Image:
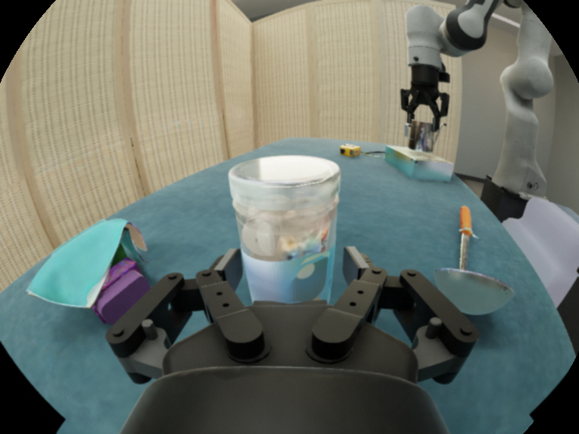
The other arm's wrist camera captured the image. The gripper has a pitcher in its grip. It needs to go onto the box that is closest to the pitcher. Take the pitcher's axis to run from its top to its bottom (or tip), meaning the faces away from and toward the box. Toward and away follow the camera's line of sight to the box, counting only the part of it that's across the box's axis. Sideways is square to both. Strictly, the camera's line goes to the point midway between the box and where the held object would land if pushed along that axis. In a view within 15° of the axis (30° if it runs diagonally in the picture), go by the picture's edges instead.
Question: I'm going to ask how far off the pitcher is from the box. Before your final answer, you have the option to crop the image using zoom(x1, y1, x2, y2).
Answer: zoom(360, 80, 480, 200)
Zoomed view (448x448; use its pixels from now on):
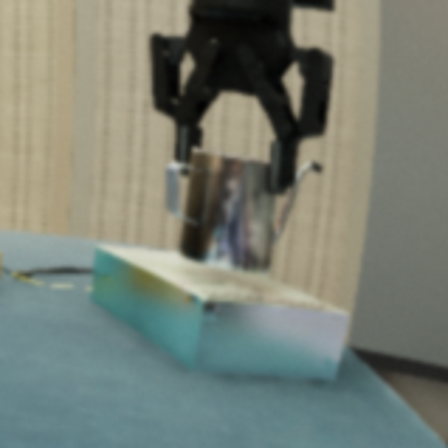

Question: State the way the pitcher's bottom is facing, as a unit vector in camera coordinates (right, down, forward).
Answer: [0.03, 0.88, 0.47]

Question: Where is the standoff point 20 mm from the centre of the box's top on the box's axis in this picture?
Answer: (216, 247)

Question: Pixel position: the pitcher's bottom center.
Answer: (224, 262)

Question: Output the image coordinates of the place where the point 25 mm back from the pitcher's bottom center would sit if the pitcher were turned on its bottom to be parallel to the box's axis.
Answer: (227, 228)

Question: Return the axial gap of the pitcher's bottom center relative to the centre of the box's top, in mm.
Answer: 9.9 mm

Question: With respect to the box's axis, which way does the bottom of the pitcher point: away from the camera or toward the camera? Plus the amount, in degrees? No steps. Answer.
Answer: Away, 1°

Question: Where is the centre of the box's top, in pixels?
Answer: (213, 274)
